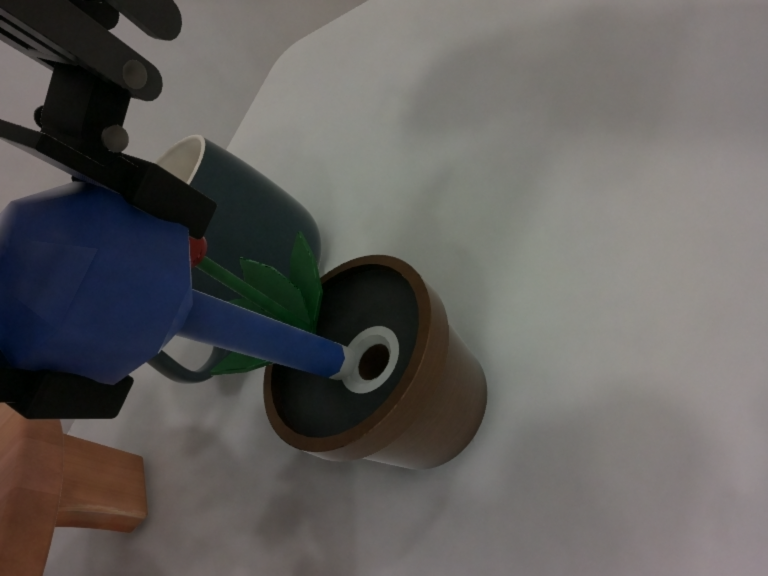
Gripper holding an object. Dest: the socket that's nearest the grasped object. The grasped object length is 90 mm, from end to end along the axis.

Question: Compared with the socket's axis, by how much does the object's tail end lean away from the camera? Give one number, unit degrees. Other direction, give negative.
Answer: -7

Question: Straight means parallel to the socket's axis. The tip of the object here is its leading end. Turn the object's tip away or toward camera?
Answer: toward

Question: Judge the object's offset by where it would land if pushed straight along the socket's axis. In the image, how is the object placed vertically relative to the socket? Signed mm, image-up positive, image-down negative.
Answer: -5.2 mm

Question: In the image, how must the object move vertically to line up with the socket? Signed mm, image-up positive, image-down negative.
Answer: +5.2 mm

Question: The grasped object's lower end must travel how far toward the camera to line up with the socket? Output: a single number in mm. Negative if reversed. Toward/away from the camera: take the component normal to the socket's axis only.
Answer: 3.5

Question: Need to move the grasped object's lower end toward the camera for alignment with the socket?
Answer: yes

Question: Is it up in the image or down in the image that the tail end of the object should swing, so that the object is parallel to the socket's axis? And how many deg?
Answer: up, 9°

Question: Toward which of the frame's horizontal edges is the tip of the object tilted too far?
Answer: Toward the top edge
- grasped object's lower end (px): (345,364)
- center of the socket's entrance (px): (368,358)
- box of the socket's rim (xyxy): [349, 336, 389, 382]
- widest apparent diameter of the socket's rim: 50 px
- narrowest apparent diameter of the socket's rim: 35 px
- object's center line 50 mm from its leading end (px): (206,318)
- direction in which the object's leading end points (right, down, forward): [0.56, 0.33, 0.76]
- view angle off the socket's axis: 45°
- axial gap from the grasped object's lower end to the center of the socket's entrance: 3.7 mm
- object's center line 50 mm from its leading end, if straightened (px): (212,281)
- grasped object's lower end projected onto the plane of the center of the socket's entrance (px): (352,368)
